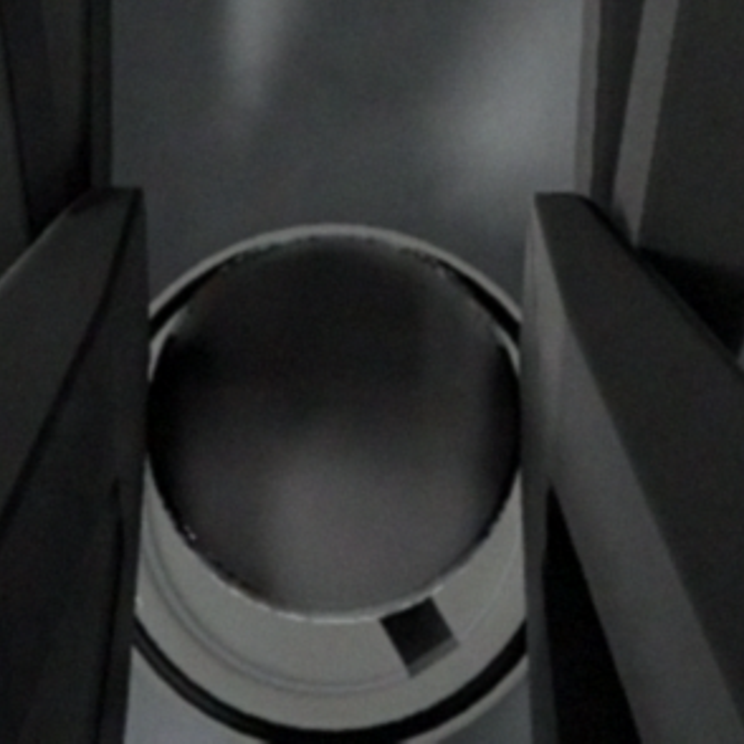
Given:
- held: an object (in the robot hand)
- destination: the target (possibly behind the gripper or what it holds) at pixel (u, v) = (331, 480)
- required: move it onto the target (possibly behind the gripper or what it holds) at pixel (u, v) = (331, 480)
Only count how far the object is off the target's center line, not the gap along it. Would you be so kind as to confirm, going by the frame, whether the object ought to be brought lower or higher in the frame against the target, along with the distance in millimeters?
Lower, 3 mm
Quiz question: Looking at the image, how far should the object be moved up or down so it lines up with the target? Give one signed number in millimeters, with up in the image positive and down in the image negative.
-3 mm
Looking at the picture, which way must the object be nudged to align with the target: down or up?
Down
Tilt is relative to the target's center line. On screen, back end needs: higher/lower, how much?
Lower, 5.2°
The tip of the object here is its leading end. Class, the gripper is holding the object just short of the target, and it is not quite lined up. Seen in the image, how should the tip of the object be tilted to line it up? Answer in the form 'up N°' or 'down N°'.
up 5.2°
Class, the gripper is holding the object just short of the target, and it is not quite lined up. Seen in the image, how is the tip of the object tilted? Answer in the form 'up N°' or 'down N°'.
down 5.2°
